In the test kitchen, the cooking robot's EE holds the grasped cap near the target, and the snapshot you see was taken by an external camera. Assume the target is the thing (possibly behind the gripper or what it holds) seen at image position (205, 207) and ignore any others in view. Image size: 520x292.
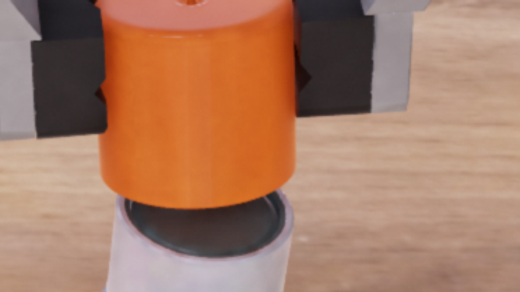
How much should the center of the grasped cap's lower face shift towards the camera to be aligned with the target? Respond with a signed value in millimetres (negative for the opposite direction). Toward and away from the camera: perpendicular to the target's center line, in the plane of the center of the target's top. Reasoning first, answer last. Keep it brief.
Leading end at (197, 166), target at (205, 207)
Gap along the axis ≈ 5.8 mm
Pushed straight on, it lands at (193, 201)
Its miss has a component of 5.0 px farther from the camera
Scale that way ≈ 4.36 px/mm
Offset = 5.0 / 4.36 = 1.1 mm
Answer: +1.1

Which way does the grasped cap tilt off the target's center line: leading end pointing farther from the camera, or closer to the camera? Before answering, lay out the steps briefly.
If it were straight, the grasped cap would be seen about 54° from end-on
It's seen about 65° from end-on
Its rear end leans 65 - 54 = 11° farther from the camera, so its leading end points closer to the camera
Answer: closer

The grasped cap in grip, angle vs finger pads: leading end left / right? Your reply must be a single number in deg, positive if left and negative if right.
0

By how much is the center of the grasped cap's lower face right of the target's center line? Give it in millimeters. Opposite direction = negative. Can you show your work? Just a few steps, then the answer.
Leading end at (197, 166), target at (205, 207)
Gap along the axis ≈ 5.8 mm
Pushed straight on, it lands at (193, 201)
Its miss has a component of 12.7 px left
Scale that way ≈ 7.34 px/mm
Offset = 12.7 / 7.34 = 1.7 mm
Answer: -1.7

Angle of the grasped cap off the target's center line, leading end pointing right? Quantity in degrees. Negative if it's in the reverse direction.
+9

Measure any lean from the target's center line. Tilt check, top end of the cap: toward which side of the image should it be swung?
Right
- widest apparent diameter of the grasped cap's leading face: 197 px
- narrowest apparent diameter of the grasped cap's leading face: 82 px
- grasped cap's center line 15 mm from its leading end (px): (193, 63)
